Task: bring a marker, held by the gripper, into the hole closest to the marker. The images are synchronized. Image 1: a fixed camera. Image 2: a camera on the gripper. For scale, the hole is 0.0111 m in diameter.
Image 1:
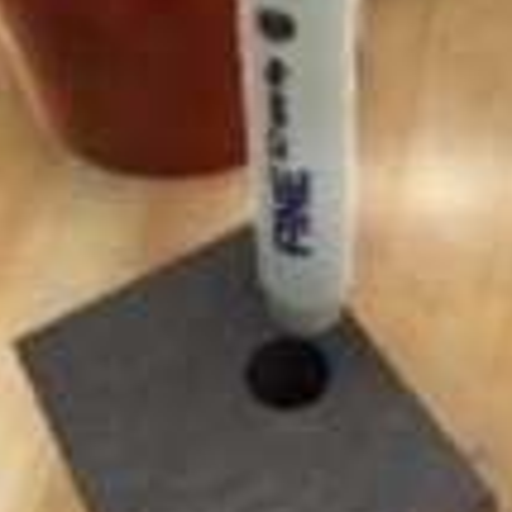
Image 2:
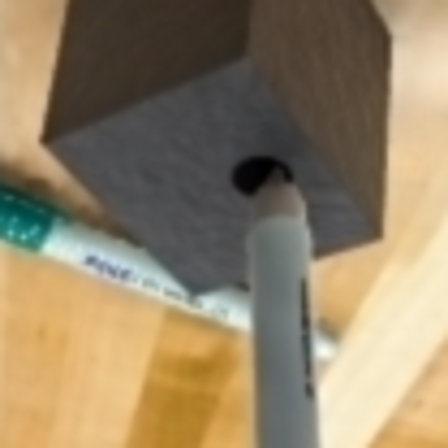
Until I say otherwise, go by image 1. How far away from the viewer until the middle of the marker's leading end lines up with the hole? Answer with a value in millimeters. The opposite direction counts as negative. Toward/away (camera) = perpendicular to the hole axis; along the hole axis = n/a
-3.8
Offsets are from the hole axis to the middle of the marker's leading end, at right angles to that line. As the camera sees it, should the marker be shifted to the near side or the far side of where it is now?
the near side
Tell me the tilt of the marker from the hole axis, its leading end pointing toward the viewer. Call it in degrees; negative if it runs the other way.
-1
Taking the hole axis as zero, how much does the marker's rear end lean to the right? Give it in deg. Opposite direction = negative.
+6
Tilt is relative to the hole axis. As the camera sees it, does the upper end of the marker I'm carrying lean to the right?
Yes
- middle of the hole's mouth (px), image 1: (287, 373)
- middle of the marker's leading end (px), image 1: (306, 338)
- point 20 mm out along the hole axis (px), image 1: (264, 284)
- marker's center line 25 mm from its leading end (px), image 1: (303, 219)
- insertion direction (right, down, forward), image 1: [0.32, 0.66, 0.68]
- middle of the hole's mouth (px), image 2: (261, 177)
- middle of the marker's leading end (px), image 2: (276, 167)
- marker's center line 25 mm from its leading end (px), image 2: (281, 286)
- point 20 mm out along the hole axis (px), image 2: (252, 270)
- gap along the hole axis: 1.4 mm
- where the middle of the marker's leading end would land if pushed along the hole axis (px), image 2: (276, 161)
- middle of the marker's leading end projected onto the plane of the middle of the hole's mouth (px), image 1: (308, 343)
